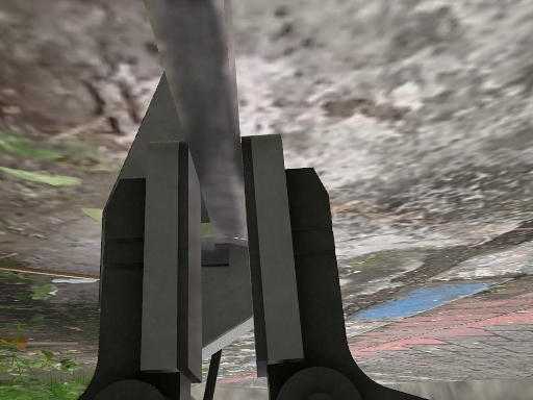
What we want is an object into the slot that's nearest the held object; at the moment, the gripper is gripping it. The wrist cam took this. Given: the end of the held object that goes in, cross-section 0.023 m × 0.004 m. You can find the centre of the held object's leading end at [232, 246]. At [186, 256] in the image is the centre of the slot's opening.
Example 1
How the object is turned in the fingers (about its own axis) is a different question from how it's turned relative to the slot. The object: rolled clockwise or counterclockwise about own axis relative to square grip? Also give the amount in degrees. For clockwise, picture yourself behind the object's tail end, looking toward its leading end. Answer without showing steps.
9° clockwise
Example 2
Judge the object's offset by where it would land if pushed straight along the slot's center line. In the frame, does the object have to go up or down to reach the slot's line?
It has to go down in the frame.
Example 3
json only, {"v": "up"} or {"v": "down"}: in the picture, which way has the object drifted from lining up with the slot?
{"v": "up"}
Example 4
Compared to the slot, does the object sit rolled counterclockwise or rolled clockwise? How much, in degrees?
8° clockwise
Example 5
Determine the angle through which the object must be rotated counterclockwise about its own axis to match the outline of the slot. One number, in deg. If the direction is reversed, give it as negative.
+8
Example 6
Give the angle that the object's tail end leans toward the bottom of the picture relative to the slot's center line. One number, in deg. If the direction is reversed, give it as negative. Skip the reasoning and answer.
+2
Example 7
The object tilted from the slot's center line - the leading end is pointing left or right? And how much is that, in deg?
1° right
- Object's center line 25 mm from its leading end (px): [229, 227]
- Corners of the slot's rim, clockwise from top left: [143, 247], [229, 244], [229, 266], [142, 269]
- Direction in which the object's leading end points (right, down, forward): [-0.02, 0.27, 0.96]
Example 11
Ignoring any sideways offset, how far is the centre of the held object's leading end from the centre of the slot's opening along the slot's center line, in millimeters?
Unclear when looking along the axis: about 0 to 10 mm. A look from the side would help.
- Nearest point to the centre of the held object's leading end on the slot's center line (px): [185, 255]
